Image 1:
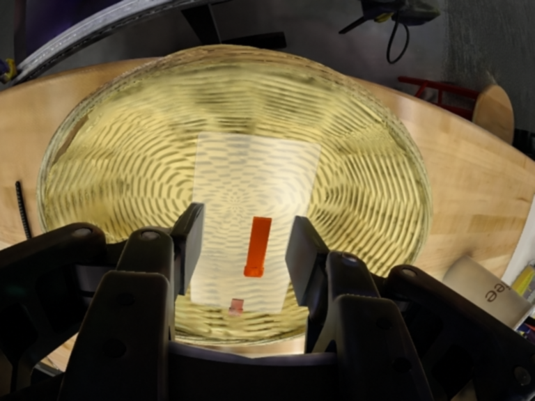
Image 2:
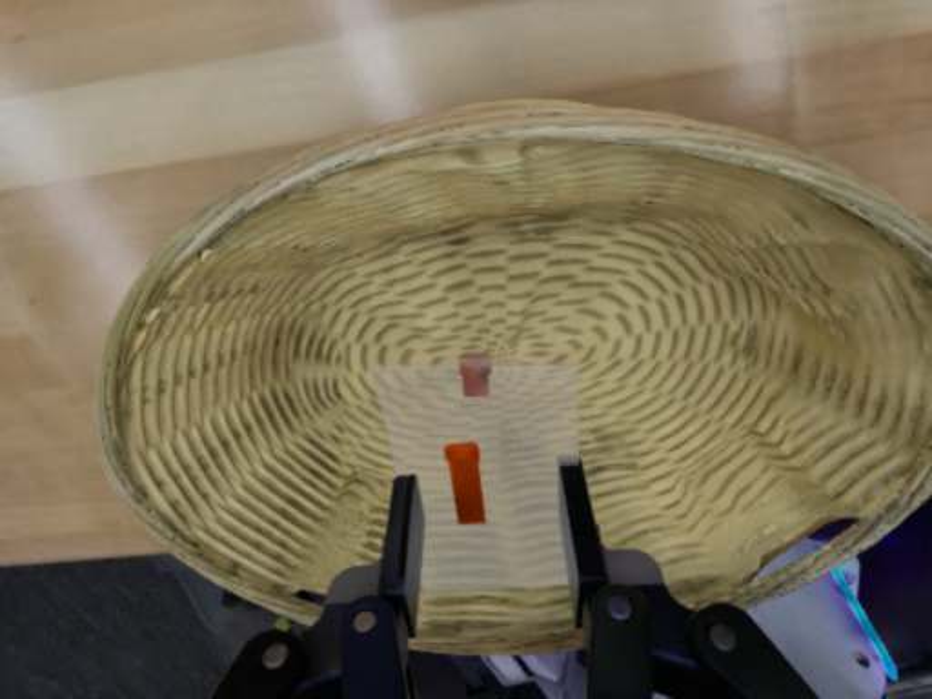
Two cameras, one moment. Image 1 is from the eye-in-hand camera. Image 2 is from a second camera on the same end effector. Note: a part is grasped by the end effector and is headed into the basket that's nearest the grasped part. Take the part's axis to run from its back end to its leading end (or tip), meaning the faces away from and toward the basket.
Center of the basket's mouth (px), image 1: (232, 252)
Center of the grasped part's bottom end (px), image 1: (245, 237)
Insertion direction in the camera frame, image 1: [-0.10, -0.39, 0.91]
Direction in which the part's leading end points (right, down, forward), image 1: [-0.11, -0.31, 0.94]
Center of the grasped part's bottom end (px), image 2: (489, 491)
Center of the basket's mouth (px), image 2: (503, 448)
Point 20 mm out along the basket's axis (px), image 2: (503, 500)
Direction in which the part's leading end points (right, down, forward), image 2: [0.04, -0.56, 0.83]
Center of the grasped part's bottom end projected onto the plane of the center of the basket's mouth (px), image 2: (489, 481)
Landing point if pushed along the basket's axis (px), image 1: (245, 232)

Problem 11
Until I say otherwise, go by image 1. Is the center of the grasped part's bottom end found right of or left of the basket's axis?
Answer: Right

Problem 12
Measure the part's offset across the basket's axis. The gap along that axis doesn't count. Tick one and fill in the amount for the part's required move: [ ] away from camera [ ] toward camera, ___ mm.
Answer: Away from camera, 11 mm

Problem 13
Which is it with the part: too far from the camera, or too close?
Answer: Too close to the camera, 11 mm.

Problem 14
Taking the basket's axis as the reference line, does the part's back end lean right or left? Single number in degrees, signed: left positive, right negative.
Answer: 0

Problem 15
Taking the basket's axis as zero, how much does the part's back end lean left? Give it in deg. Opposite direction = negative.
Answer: 0

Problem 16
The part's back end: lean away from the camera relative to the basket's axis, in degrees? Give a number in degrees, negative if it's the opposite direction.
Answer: -5
